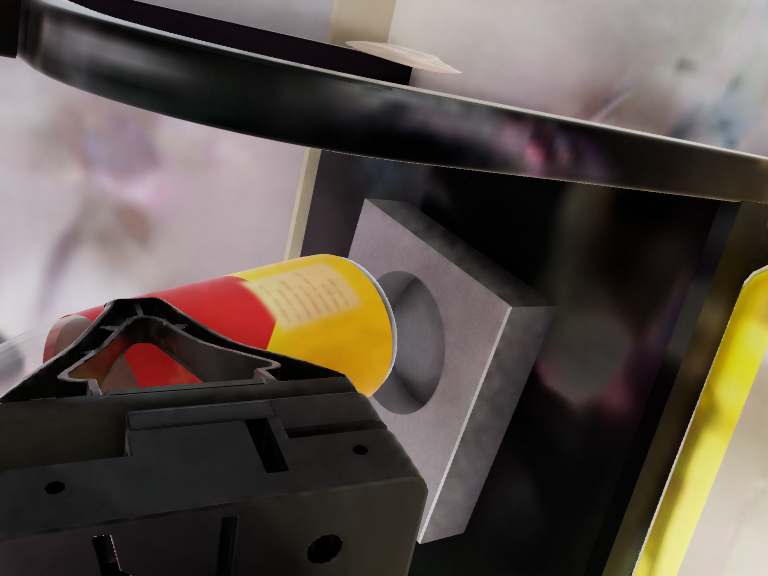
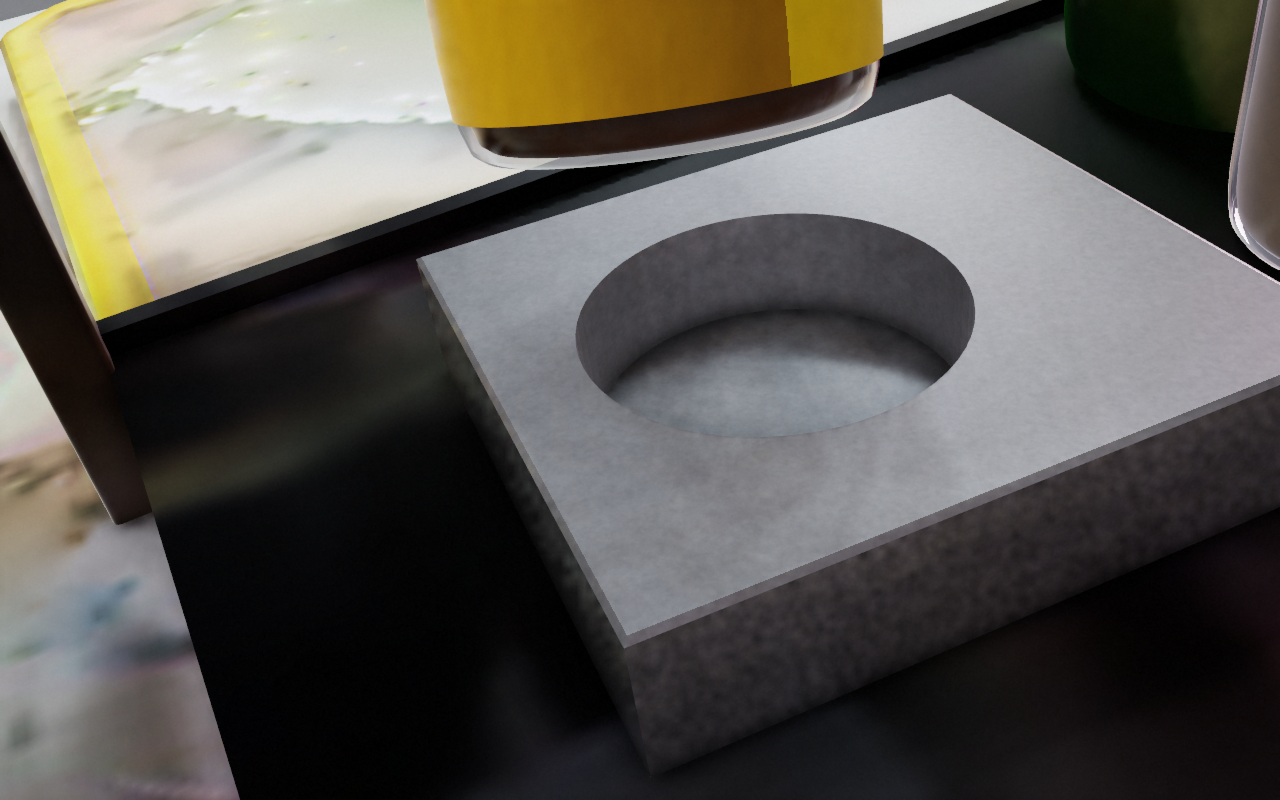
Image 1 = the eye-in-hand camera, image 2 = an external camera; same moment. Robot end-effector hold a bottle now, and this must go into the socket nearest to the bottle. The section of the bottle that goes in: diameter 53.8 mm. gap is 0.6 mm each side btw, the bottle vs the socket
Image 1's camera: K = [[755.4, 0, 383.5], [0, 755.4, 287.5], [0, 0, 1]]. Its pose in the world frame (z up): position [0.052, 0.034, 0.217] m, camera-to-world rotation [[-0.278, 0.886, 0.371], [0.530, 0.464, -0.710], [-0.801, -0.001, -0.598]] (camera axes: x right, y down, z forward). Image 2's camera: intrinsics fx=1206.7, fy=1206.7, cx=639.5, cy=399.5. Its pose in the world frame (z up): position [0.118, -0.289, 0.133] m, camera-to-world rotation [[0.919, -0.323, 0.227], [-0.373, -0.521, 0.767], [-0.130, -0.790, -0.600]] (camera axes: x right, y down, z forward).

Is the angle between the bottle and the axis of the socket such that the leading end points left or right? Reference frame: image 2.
Right
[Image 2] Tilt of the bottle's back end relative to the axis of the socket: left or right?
Left
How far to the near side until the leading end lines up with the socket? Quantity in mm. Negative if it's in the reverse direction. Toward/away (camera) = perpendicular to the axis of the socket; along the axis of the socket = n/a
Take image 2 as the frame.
-1
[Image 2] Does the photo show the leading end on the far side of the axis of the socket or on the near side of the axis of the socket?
Near side
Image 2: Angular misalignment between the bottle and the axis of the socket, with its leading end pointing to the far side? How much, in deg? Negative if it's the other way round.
-17
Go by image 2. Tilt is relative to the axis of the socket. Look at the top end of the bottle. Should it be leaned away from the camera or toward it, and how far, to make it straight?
Toward the camera, 17 degrees
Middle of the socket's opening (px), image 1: (397, 342)
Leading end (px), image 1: (344, 325)
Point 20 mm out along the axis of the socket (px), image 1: (354, 344)
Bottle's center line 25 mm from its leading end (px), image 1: (292, 343)
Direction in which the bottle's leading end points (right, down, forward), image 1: [0.64, -0.20, 0.74]
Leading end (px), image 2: (671, 129)
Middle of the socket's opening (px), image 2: (770, 311)
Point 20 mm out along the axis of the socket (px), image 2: (760, 182)
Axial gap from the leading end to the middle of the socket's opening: 29 mm
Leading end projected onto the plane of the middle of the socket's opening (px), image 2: (695, 323)
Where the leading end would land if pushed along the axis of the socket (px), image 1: (409, 323)
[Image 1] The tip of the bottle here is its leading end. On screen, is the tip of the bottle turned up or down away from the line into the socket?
up
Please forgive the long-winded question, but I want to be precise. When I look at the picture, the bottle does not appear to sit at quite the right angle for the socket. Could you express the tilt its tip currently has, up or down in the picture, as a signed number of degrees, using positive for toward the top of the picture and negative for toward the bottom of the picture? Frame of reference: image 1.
+13°
